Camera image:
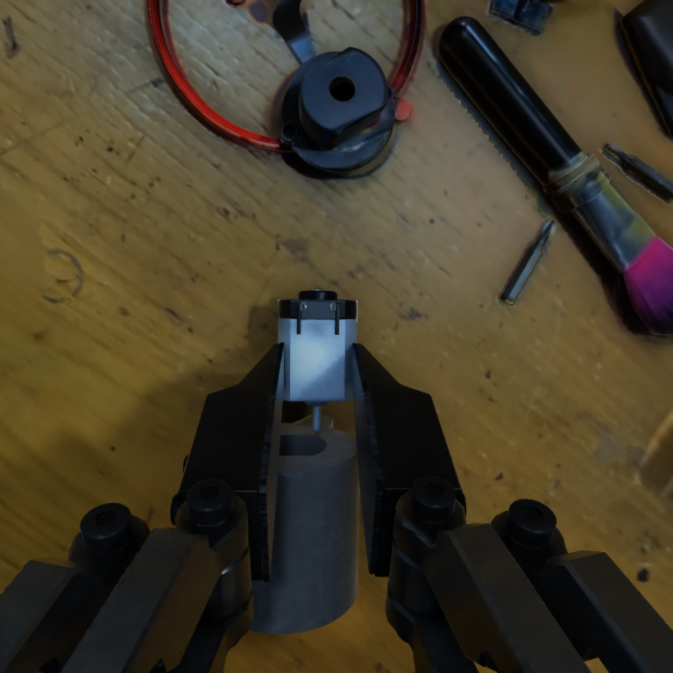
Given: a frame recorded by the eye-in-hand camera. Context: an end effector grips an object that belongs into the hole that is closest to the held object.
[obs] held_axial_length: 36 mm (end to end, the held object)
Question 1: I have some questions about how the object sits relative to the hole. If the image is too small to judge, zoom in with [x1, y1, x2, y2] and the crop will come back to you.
[180, 230, 430, 480]
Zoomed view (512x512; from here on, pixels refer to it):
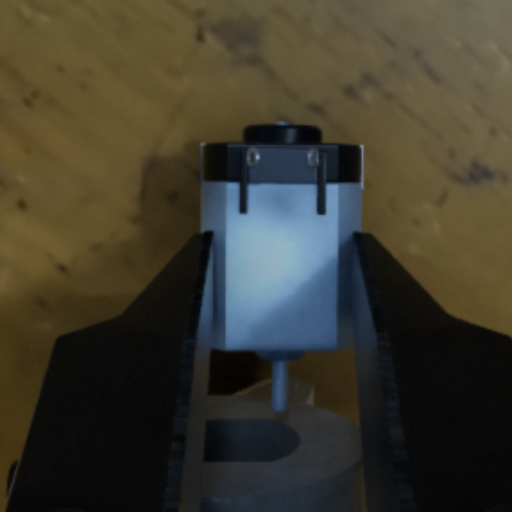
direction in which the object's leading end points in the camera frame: [-0.01, 1.00, 0.03]
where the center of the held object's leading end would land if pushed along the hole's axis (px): (279, 433)
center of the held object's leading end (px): (279, 411)
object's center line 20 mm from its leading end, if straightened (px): (281, 254)
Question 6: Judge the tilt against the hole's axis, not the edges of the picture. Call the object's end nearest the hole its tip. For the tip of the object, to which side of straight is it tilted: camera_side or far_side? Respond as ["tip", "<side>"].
["tip", "camera_side"]
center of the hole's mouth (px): (216, 439)
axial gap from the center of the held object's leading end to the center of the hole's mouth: 3.0 mm
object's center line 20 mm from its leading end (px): (281, 252)
